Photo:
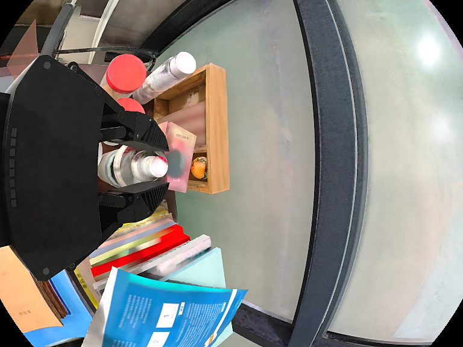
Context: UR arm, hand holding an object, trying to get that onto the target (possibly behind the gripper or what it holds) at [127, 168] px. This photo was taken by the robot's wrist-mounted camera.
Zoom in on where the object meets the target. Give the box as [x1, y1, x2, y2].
[90, 110, 190, 210]
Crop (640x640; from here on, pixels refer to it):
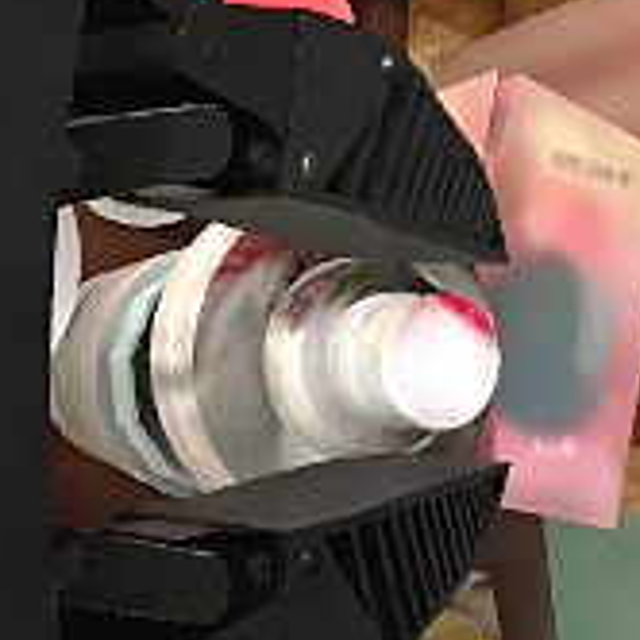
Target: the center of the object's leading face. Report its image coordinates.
x=305, y=357
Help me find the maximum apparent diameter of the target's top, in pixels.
246
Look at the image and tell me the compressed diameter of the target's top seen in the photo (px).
221
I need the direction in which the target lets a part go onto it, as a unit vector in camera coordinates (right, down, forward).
[-0.76, -0.04, 0.65]
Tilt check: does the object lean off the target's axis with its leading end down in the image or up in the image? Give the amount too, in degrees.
0 deg
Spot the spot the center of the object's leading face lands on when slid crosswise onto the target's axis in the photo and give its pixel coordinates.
x=314, y=381
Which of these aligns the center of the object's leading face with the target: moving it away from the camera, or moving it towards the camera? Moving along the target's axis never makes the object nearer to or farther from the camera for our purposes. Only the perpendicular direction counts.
Away
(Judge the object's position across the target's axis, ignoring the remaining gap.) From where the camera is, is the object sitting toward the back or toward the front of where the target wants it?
front
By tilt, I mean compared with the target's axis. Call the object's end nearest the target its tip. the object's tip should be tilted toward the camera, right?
no
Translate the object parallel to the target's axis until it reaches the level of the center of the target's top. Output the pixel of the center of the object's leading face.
x=232, y=355
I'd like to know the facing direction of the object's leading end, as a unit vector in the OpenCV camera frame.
[-0.78, -0.04, 0.62]
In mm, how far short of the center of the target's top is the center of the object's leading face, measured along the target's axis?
Can't tell exactly from this far: roughly 35 to 63 mm. A closer look would settle it.
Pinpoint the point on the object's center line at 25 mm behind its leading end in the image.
x=359, y=358
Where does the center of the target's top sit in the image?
x=240, y=375
